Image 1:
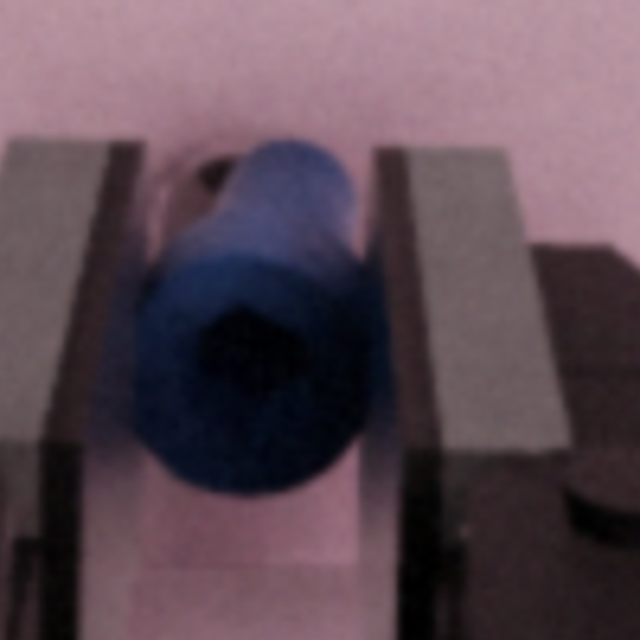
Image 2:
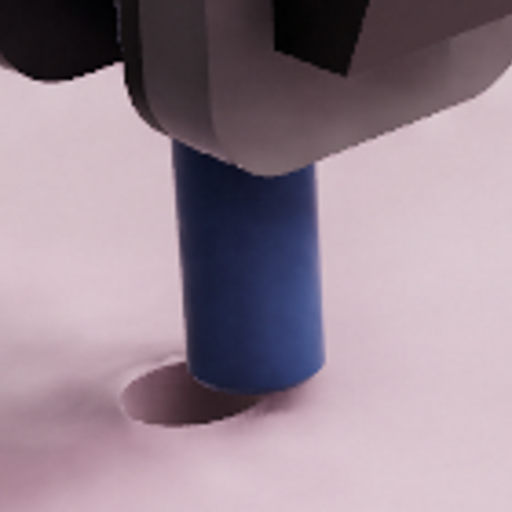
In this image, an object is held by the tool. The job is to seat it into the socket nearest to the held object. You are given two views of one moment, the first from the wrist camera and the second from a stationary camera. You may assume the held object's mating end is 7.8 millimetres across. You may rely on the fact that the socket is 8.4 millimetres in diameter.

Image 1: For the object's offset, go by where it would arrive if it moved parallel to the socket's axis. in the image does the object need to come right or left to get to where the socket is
left
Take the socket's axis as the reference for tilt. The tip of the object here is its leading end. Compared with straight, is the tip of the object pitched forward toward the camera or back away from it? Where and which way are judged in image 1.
The tip is pitched back away from the camera.
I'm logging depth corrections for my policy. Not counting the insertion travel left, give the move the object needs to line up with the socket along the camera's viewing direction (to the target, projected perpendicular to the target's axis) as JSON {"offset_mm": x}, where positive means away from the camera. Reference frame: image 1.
{"offset_mm": 2.8}
